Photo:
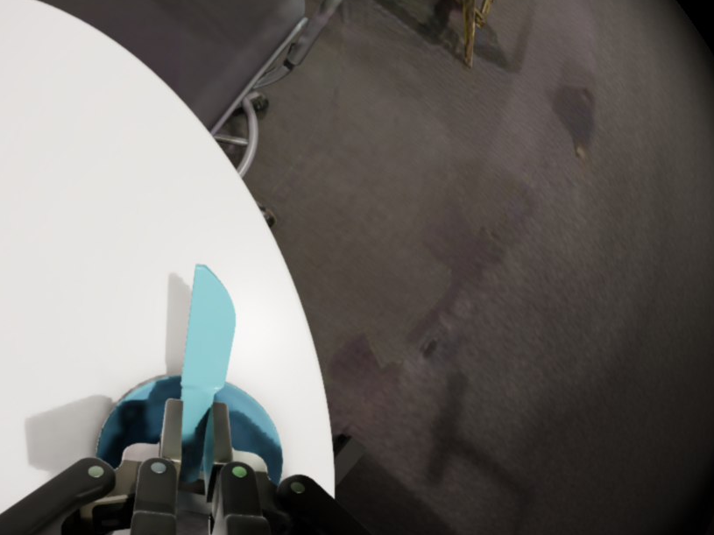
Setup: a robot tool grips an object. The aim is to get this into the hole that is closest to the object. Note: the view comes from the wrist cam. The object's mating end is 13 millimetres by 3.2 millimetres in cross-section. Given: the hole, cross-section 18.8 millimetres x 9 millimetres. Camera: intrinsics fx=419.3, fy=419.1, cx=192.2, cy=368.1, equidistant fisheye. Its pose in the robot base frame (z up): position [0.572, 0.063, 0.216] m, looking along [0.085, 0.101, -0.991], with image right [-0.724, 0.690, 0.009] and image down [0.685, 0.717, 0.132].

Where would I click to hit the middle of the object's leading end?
[184, 480]
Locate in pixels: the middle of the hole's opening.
[188, 484]
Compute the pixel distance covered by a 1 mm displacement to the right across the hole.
2.1
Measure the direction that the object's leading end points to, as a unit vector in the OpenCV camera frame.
[-0.11, 0.82, 0.55]
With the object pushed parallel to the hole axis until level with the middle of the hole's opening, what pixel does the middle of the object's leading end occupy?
[184, 483]
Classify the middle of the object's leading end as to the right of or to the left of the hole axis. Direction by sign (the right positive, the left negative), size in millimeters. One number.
-2.2
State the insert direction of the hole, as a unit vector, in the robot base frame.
[0.66, 0.53, -0.53]
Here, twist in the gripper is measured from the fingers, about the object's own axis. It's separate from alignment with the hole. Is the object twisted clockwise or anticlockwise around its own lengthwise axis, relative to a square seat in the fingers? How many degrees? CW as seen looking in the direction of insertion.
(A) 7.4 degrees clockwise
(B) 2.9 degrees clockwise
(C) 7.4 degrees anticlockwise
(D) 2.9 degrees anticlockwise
A
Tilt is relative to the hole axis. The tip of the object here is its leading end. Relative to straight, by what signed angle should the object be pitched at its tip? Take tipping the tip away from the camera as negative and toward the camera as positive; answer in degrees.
-5.6°
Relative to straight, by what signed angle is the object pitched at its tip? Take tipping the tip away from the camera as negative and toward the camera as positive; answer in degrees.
+5.6°
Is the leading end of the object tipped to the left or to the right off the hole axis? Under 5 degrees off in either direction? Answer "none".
none
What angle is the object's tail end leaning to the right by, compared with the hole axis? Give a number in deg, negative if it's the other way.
-0.9
